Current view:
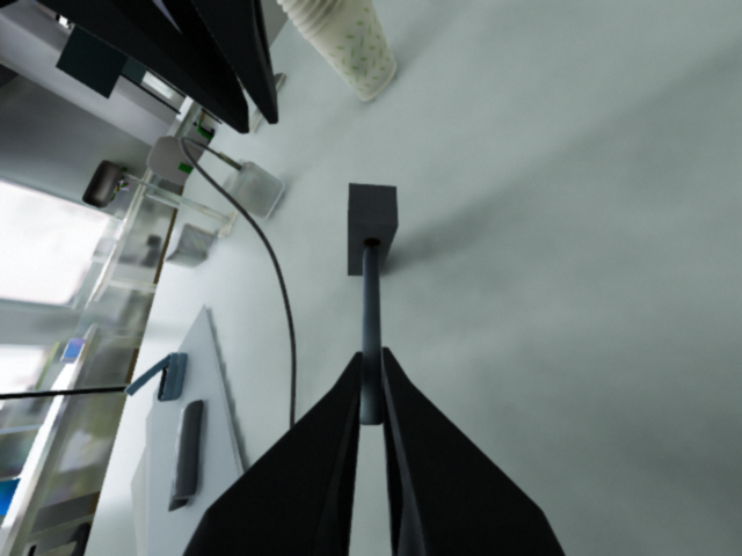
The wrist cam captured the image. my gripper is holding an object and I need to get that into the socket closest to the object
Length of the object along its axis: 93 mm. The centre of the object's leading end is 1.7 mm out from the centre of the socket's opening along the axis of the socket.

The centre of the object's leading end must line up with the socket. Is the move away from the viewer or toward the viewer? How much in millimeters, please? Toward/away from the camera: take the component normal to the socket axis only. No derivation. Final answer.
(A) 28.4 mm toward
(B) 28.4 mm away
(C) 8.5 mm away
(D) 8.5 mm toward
D
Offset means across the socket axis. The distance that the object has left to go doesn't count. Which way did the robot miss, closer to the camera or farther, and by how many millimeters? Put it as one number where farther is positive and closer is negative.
+8.5 mm
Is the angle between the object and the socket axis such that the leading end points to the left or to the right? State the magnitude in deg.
Right, 0.2°
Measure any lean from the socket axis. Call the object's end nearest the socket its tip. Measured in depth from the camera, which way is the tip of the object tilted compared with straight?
Away from the camera
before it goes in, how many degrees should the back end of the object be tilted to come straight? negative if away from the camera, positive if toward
-13.5°
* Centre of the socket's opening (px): (371, 242)
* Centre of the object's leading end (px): (371, 251)
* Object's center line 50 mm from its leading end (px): (371, 325)
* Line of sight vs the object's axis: 49.4°
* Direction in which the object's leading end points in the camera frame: [0.00, -0.83, 0.56]
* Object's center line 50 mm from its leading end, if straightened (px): (371, 331)
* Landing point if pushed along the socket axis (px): (371, 248)
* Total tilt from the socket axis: 13.5°
